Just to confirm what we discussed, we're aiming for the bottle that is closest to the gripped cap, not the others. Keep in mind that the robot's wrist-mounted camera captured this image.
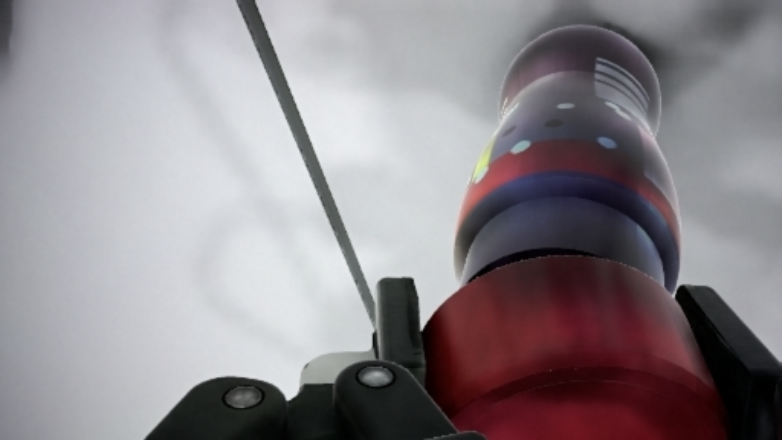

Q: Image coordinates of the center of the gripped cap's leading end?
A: [549, 365]

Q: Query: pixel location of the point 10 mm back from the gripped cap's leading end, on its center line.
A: [557, 403]

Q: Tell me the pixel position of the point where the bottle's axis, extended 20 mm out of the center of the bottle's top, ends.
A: [549, 407]

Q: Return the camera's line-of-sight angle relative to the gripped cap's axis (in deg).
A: 43.0

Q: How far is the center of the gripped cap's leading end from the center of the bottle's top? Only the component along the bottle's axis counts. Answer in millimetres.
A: 9.8 mm

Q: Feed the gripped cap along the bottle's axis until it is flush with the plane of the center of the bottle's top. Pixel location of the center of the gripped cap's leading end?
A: [553, 331]

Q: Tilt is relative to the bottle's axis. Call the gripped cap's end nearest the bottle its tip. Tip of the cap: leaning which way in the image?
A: Left

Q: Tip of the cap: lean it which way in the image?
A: Right

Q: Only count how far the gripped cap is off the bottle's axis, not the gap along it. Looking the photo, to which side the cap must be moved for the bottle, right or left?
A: Right

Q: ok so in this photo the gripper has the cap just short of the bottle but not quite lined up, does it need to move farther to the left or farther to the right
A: farther to the right

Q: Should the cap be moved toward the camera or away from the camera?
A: away from the camera

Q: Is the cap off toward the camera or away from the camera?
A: toward the camera
